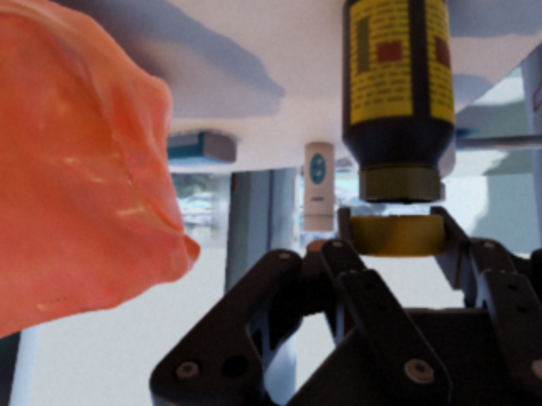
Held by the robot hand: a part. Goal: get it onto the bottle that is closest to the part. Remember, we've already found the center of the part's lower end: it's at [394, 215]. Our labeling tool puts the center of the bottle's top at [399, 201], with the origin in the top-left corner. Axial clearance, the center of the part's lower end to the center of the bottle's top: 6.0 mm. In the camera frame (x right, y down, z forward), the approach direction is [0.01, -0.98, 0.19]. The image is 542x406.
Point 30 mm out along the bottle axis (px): [401, 270]
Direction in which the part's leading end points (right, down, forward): [0.00, -0.99, 0.14]
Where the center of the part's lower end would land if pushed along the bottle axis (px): [393, 201]
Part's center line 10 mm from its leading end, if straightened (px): [394, 237]

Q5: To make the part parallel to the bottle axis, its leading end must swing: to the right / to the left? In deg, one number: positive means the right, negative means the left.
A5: 0.1
